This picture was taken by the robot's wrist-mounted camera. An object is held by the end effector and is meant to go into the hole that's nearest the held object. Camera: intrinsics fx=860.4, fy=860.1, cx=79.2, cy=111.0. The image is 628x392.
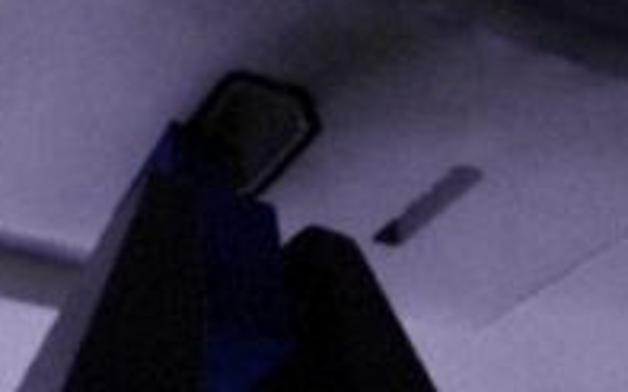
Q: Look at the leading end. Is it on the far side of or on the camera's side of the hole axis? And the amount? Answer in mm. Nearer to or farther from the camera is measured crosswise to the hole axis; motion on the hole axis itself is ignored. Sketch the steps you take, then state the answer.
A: Leading end at (171, 181), hole at (235, 150)
Gap along the axis ≈ 1.3 mm
Pushed straight in, it lands at (171, 172)
Its miss has a component of 15.0 px away from the camera
Scale that way ≈ 5.51 px/mm
Offset = 15.0 / 5.51 = 2.7 mm
Answer: Far side, 2.7 mm
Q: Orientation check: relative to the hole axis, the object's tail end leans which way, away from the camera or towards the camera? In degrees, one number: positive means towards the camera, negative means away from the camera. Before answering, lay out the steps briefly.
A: Leading end at (171, 181)
10 mm back along its center line: (173, 250)
If it were straight, that would be at (178, 257)
The difference has a component of 6.8 px towards the camera
At about 5.19 px/mm, that's 6.8 / 5.19 = 1.3 mm
Its tail end leans asin(1.3 / 10) = 7° that way, so its leading end points away from the camera
Answer: 7
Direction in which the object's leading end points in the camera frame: [0.06, -0.66, 0.75]
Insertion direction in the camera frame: [0.00, -0.75, 0.67]
